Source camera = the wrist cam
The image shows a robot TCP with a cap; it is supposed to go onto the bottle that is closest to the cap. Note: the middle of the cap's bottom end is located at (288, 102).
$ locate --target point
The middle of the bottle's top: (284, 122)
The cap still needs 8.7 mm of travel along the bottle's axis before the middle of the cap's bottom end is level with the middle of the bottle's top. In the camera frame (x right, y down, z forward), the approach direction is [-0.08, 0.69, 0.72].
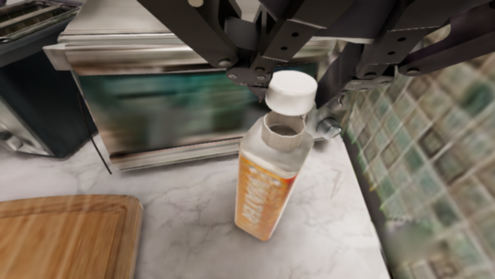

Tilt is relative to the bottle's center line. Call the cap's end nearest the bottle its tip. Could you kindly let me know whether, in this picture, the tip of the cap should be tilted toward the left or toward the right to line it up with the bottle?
The tip should be tilted toward the left.

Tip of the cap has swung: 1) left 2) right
2

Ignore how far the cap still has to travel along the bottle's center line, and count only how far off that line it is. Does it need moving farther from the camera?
No.
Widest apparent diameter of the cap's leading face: 48 px
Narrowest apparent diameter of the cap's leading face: 26 px
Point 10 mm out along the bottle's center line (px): (287, 113)
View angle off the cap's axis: 58°
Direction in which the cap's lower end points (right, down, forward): [-0.03, 0.74, 0.68]
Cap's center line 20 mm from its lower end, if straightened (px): (294, 82)
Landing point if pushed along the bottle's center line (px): (286, 110)
